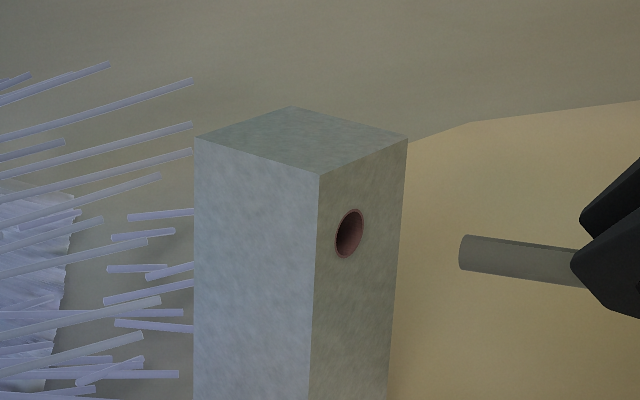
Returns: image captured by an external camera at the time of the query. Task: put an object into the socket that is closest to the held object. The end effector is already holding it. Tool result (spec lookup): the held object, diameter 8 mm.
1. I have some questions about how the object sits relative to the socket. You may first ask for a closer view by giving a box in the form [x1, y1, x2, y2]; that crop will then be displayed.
[260, 20, 640, 400]
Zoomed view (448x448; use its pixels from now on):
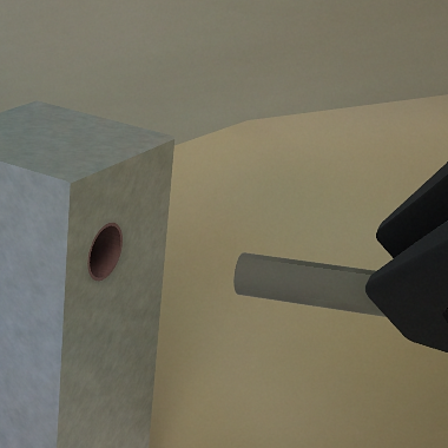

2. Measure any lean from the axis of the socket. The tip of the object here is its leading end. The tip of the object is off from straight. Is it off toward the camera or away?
toward

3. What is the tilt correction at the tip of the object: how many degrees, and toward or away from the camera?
9° away from the camera

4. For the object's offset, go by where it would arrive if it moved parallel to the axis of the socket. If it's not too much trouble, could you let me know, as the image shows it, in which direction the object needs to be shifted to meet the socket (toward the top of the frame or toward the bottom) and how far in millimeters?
Toward the bottom of the frame, 4.1 mm

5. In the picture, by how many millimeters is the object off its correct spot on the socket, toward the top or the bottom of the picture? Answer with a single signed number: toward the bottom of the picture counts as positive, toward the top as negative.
-4.1 mm

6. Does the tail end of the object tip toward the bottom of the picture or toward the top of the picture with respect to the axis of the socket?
up

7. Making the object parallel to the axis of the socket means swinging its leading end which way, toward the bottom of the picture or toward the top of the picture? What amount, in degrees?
9° up

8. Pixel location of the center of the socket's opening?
[105, 251]

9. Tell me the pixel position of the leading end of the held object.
[239, 273]

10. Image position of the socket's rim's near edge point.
[92, 247]

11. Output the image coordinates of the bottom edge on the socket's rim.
[97, 277]

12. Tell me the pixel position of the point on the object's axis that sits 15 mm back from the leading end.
[318, 284]

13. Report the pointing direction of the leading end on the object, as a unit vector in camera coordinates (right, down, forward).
[-0.91, -0.12, 0.39]

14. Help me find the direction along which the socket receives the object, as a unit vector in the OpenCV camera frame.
[-0.81, -0.25, 0.54]

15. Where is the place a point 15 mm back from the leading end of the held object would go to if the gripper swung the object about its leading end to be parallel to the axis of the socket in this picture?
[312, 296]

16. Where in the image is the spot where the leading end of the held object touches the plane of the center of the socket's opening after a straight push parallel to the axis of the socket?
[112, 232]

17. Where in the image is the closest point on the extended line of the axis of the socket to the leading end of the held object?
[232, 294]

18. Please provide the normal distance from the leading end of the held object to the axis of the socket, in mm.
4.1
